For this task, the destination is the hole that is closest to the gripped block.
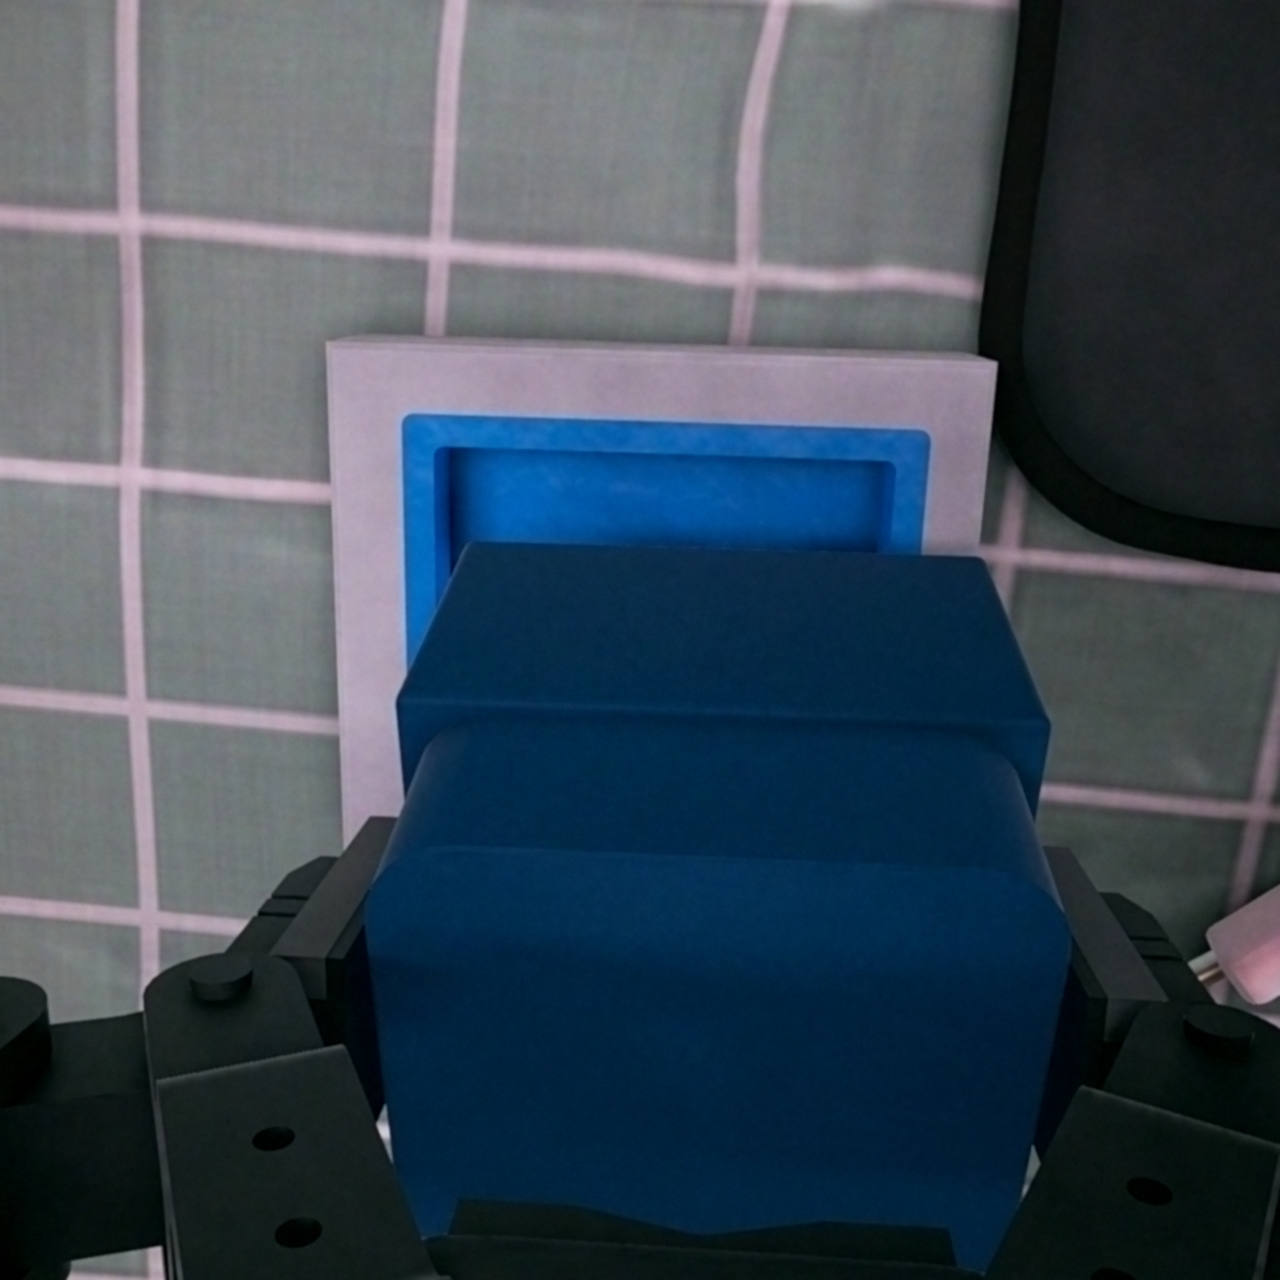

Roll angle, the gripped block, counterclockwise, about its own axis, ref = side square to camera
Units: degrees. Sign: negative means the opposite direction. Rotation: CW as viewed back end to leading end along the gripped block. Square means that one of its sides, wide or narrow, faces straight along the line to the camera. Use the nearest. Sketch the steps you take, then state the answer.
Across its leading end, its midline runs from (477,757) to (957,776)
Square to the camera, that would run from (477,759) to (957,775)
So it's rolled about 0°
Answer: 0
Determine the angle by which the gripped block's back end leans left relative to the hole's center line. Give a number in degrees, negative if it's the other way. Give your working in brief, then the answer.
Leading end at (714,767)
50 mm back along its center line: (707,1044)
If it were straight, that would be at (725,956)
The difference has a component of 16.7 px left
At about 10.31 px/mm, that's 16.7 / 10.31 = 1.6 mm
Its back end leans asin(1.6 / 50) = 2° that way, so its leading end points right
Answer: 2
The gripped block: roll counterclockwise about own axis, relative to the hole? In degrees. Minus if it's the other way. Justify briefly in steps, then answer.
Across its leading end, its midline runs from (477,757) to (957,776)
Matched to the hole, that would run from (477,754) to (956,779)
So it's rolled about 1° counterclockwise
Answer: 1
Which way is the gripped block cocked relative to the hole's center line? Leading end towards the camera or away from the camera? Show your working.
Leading end at (714,767)
50 mm back along its center line: (707,1044)
If it were straight, that would be at (725,956)
The difference has a component of 94.4 px away from the camera
At about 9.15 px/mm, that's 94.4 / 9.15 = 10.3 mm
Its back end leans asin(10.3 / 50) = 12° that way, so its leading end points towards the camera
Answer: Towards
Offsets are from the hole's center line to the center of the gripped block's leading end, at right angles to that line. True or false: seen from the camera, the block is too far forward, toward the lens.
False
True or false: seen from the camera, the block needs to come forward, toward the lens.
True
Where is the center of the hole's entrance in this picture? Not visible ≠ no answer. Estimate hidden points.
(656,675)
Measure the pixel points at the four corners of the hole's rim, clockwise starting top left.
(433,445), (897,461), (862,886), (439,868)
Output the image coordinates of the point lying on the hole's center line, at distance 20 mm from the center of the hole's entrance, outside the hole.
(653,720)
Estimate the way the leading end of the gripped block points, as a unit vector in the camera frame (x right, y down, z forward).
[0.07, -0.46, 0.88]
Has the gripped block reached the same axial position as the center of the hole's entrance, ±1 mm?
No
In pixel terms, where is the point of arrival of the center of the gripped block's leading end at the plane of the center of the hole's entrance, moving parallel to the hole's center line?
(712,718)
